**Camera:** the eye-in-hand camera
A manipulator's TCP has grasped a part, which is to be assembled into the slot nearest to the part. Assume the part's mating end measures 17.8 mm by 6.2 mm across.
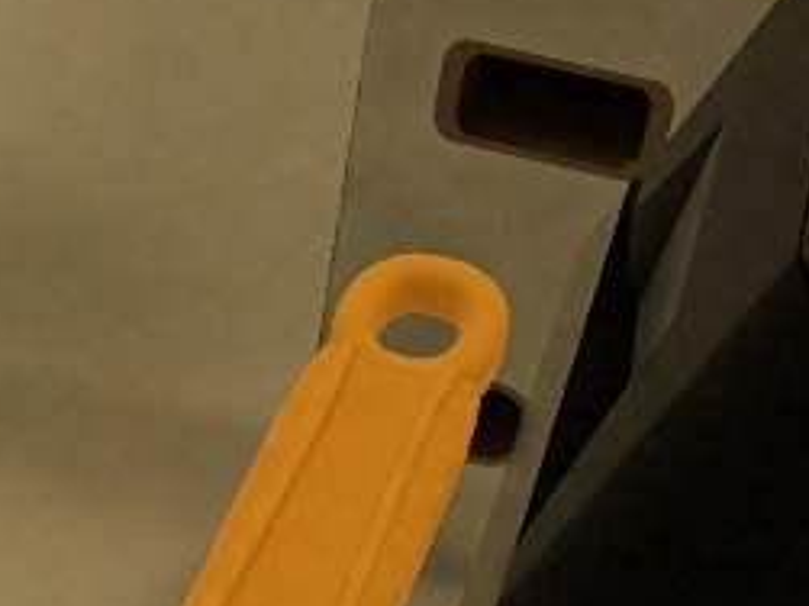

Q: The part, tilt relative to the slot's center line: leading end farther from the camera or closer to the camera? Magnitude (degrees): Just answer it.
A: closer, 2 deg
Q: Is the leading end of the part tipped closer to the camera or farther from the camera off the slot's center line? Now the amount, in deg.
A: closer, 2 deg
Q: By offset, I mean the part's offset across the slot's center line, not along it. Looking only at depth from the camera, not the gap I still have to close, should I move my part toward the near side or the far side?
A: Toward the near side.
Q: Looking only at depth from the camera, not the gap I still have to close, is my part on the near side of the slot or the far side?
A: It's on the far side.
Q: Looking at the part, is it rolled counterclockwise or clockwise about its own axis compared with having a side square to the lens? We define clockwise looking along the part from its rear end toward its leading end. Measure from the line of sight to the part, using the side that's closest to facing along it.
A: counterclockwise
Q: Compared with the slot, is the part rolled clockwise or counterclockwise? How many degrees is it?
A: 0 deg
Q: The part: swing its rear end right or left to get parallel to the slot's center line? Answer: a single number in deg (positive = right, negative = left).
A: +2
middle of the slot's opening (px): (551, 112)
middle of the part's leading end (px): (446, 275)
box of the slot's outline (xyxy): [455, 54, 650, 168]
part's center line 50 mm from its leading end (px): (314, 558)
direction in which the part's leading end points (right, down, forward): [0.33, -0.62, 0.71]
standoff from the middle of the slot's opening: 39 mm
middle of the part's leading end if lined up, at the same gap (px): (488, 278)
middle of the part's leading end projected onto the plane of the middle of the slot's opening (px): (513, 110)
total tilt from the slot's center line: 3 deg
